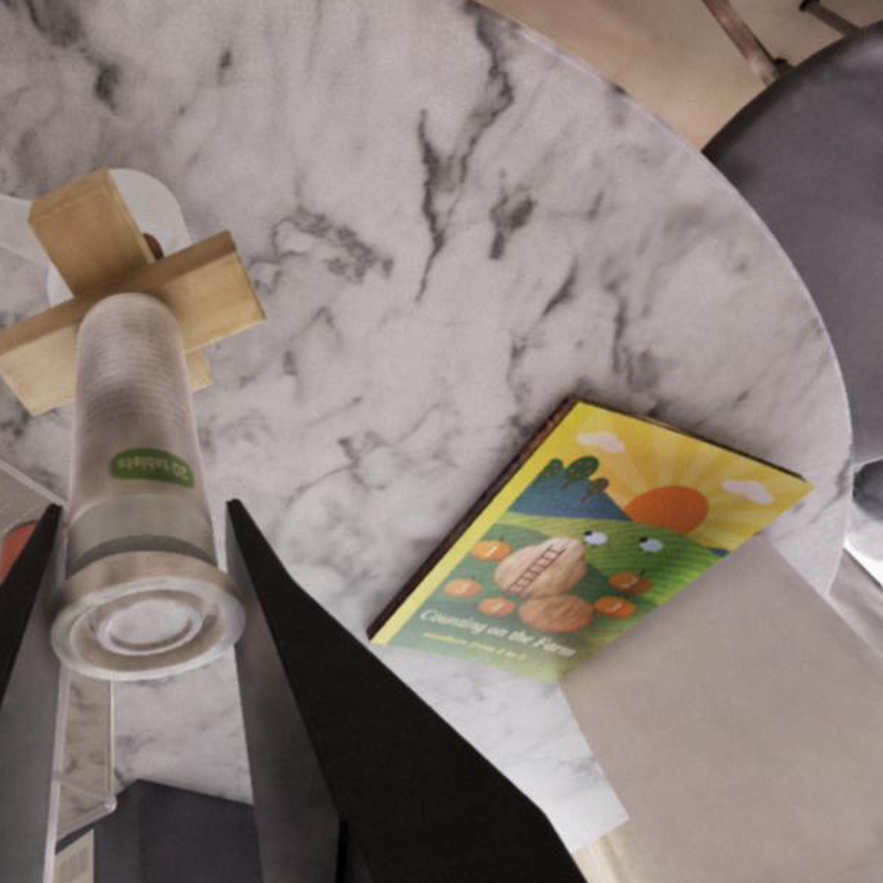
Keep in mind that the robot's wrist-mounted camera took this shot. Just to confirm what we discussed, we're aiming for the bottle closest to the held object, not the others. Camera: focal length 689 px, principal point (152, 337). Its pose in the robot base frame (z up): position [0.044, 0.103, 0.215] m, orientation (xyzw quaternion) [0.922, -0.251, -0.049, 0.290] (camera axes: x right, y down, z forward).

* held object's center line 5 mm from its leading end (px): (146, 624)
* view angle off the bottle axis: 54°
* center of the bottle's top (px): (142, 586)

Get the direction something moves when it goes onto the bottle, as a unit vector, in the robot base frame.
[0.00, 0.00, -1.00]

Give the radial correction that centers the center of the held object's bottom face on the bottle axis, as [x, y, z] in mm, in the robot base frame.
[0.5, 2.1, 0.0]
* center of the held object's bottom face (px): (146, 598)
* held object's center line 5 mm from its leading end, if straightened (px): (147, 623)
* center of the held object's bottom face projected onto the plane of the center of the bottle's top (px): (146, 593)

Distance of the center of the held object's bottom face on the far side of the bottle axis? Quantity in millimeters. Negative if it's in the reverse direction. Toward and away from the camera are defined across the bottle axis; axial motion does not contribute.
2.1

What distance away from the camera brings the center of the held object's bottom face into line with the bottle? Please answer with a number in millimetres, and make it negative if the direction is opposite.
-2.1

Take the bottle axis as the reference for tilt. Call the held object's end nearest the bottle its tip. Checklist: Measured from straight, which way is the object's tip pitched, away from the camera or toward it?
The tip is pitched 3° toward the camera.

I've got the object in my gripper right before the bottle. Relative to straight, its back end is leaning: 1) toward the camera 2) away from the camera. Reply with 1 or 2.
2
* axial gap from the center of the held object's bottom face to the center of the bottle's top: 1.1 mm
